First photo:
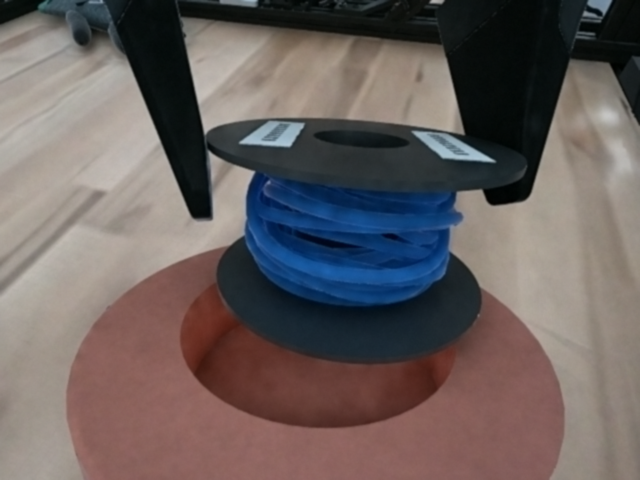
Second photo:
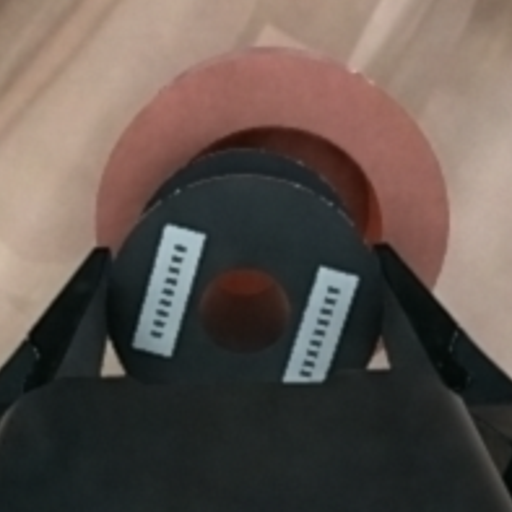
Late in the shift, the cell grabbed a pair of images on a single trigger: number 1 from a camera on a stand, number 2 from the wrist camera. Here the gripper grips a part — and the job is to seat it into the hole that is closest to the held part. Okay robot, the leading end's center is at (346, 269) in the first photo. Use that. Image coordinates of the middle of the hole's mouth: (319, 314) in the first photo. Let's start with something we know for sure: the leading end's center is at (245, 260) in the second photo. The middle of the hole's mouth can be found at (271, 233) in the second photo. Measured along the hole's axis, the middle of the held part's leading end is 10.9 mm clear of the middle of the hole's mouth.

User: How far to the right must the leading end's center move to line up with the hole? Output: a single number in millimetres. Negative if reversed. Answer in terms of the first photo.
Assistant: -6.8
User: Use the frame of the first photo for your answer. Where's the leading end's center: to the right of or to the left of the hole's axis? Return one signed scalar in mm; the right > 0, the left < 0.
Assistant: 6.8
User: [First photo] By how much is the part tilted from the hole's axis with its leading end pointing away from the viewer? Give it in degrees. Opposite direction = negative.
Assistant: 3
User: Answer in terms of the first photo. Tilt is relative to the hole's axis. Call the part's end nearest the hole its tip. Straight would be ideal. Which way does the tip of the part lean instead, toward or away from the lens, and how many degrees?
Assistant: Away from the lens, 3°
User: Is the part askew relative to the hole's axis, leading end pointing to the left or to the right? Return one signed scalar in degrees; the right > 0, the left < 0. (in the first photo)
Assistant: -1
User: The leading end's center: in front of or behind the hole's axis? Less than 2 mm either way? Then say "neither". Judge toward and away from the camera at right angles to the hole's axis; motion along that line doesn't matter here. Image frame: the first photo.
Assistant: behind
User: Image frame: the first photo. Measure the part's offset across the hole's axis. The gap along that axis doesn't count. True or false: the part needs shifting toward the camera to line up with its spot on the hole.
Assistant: True
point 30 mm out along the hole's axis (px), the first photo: (325, 211)
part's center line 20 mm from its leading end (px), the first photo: (354, 203)
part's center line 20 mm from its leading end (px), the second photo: (244, 286)
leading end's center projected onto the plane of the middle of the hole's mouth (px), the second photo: (245, 246)
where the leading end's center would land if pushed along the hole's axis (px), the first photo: (343, 302)
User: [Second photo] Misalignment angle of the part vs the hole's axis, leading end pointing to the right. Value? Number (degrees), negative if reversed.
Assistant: 0
